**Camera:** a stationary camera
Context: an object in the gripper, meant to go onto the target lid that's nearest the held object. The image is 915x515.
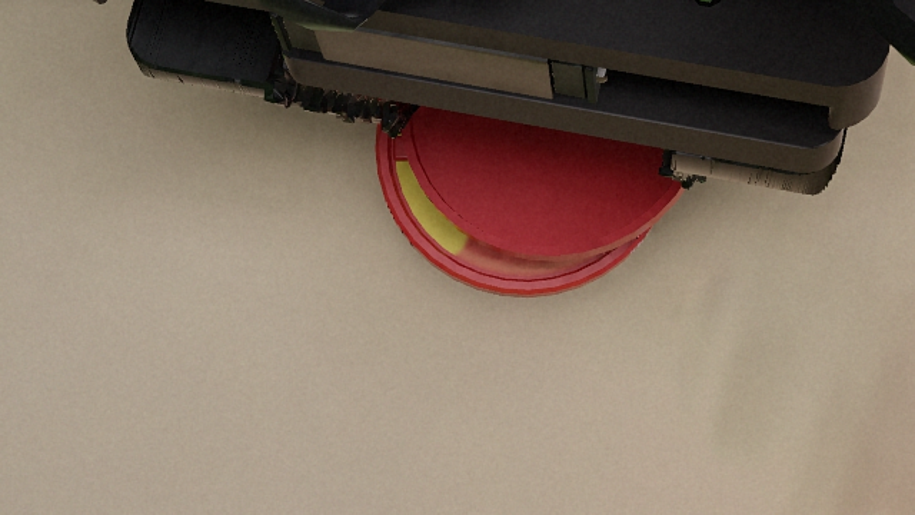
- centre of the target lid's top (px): (525, 144)
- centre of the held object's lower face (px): (555, 113)
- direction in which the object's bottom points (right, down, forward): [0.14, 0.24, 0.96]
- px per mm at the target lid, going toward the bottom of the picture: 5.9

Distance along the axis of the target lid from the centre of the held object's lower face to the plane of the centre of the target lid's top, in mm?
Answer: Can't tell exactly from nearly end-on: probably 0 to 18 mm. A side view would settle it.
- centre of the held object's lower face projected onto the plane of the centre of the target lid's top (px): (554, 123)

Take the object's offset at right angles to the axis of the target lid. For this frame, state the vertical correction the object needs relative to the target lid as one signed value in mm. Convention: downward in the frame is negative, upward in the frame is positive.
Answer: -3.5 mm

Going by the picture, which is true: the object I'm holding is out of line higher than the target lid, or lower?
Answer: higher

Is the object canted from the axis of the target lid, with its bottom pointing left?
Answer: no

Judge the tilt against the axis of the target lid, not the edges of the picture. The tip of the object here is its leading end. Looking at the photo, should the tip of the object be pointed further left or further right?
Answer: It should be pointed further left.

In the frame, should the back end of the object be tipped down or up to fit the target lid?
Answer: down
